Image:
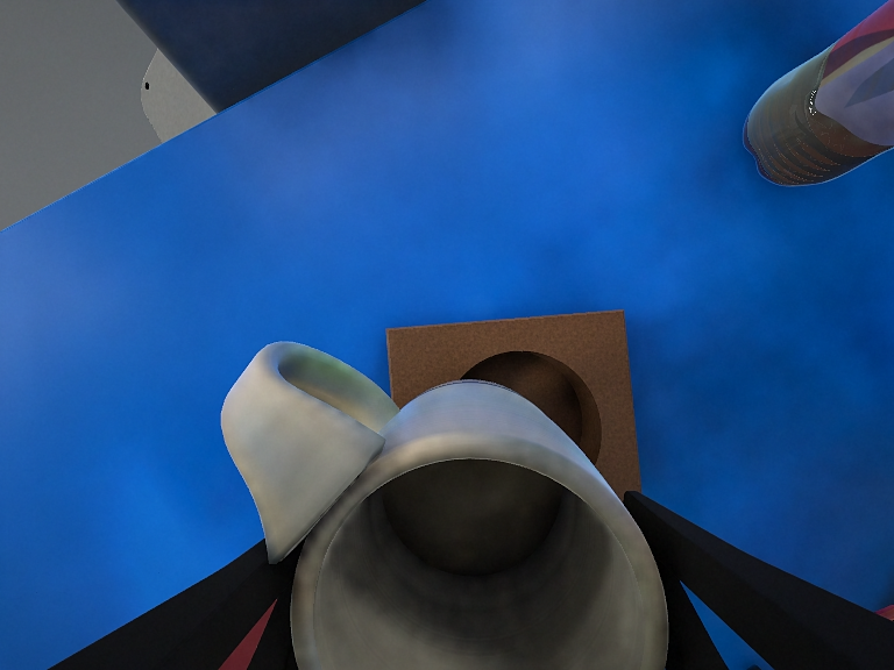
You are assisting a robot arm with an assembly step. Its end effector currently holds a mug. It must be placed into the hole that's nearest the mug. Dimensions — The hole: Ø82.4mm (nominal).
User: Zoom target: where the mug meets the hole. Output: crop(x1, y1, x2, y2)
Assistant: crop(240, 190, 720, 670)
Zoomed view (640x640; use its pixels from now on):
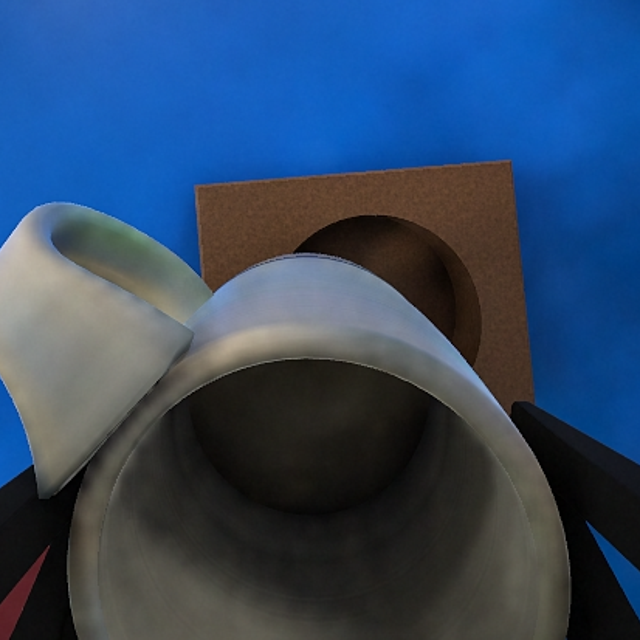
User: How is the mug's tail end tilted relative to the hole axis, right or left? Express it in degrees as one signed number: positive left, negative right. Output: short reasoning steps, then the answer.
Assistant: Leading end at (306, 373)
50 mm back along its center line: (312, 435)
If it were straight, that would be at (328, 436)
The difference has a component of 16.8 px left
At about 4.14 px/mm, that's 16.8 / 4.14 = 4.1 mm
Its tail end leans asin(4.1 / 50) = 5° that way, so its leading end points right
So: 5
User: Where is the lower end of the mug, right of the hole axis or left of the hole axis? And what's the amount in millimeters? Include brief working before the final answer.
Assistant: Leading end at (306, 373), hole at (375, 323)
Gap along the axis ≈ 22.6 mm
Pushed straight in, it lands at (300, 355)
Its miss has a component of 75.1 px left
Scale that way ≈ 2.63 px/mm
Offset = 75.1 / 2.63 = 28.6 mm
So: left, 28.6 mm
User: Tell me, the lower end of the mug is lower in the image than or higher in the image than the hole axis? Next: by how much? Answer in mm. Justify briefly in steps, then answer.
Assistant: Leading end at (306, 373), hole at (375, 323)
Gap along the axis ≈ 22.6 mm
Pushed straight in, it lands at (300, 355)
Its miss has a component of 31.2 px down in the image
Scale that way ≈ 2.67 px/mm
Offset = 31.2 / 2.67 = 11.7 mm
So: lower, 11.7 mm
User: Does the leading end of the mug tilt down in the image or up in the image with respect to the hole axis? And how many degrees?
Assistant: 0°
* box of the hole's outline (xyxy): [267, 215, 480, 432]
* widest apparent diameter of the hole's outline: 219 px
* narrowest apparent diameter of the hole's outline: 213 px
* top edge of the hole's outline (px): (374, 214)
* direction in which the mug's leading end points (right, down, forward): [0.03, 0.04, 1.00]
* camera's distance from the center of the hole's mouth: 21.2 cm
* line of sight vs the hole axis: 17°
